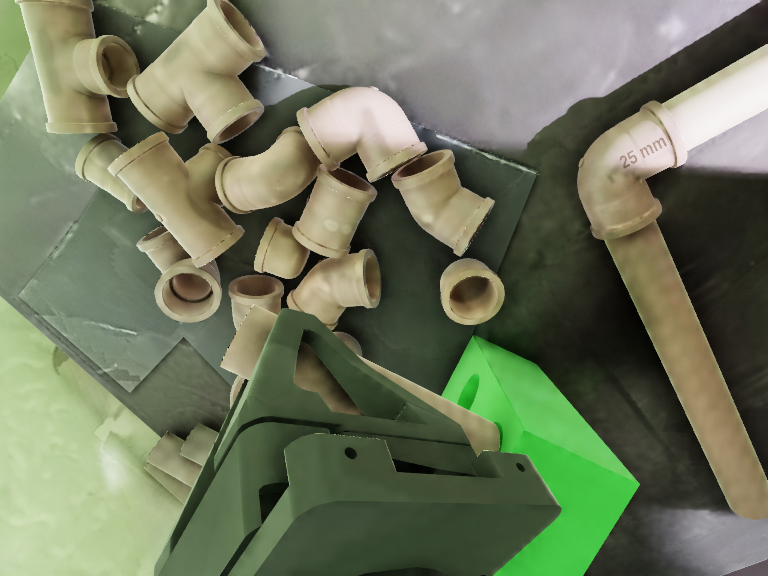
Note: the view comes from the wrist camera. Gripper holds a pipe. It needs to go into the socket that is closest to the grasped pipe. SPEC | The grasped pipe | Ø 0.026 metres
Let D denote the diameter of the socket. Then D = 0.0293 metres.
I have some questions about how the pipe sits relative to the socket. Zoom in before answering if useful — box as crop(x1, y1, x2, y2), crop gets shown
crop(280, 256, 600, 576)
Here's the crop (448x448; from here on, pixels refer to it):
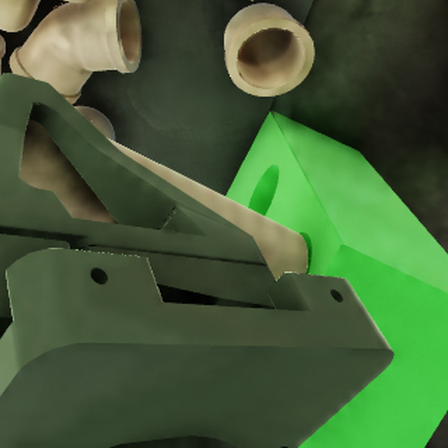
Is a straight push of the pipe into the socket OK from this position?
Not yet. Tilt the pipe's rear end 9° away from the camera, pivoting on its leading end. Shift the pipe 1.6 mm away from the camera. Then push it straight in.
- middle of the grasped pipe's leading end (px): [281, 274]
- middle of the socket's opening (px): [286, 279]
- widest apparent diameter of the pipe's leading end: 91 px
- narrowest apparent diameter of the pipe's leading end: 45 px
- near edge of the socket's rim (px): [304, 287]
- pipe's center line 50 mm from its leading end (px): [134, 203]
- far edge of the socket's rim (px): [272, 272]
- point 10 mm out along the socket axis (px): [256, 264]
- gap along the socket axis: 2.5 mm
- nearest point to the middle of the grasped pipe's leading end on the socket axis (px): [279, 275]
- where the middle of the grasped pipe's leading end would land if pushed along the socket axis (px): [289, 278]
